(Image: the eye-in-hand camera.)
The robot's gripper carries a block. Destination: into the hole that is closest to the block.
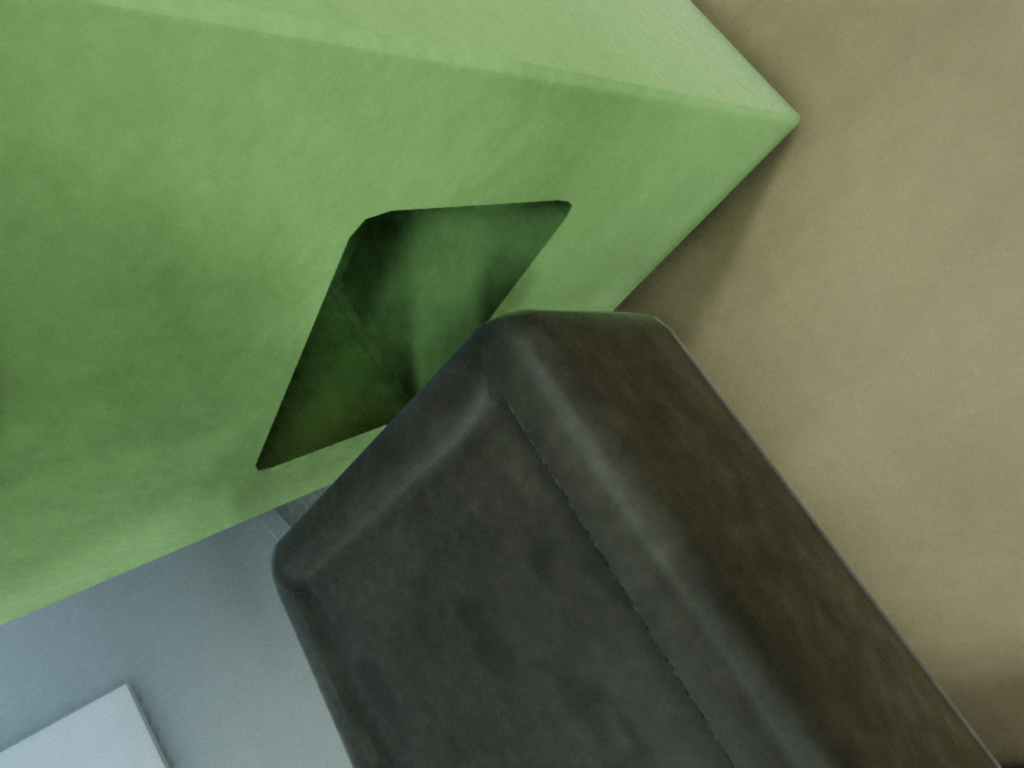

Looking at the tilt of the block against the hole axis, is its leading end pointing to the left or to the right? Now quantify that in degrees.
Right, 2°
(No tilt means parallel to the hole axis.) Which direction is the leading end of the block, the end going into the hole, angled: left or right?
right
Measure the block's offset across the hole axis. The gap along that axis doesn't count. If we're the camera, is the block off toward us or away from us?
toward us
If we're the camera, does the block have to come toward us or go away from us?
away from us
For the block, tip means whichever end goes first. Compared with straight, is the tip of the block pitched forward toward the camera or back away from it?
The tip is pitched back away from the camera.
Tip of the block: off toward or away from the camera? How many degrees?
Away, 3°
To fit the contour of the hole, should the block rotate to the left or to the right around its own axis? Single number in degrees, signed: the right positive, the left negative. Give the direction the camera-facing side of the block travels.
-12
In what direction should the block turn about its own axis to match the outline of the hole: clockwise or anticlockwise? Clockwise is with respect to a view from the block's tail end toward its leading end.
Anticlockwise
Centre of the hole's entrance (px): (400,350)
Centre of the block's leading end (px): (447,428)
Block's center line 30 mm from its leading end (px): (583,664)
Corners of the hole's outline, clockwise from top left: (359,212), (580,198), (418,412), (251,475)
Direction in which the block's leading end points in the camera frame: [-0.51, -0.81, 0.28]
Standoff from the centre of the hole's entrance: 14.2 mm
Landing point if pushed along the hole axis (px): (389,336)
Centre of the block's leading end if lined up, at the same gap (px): (454,436)
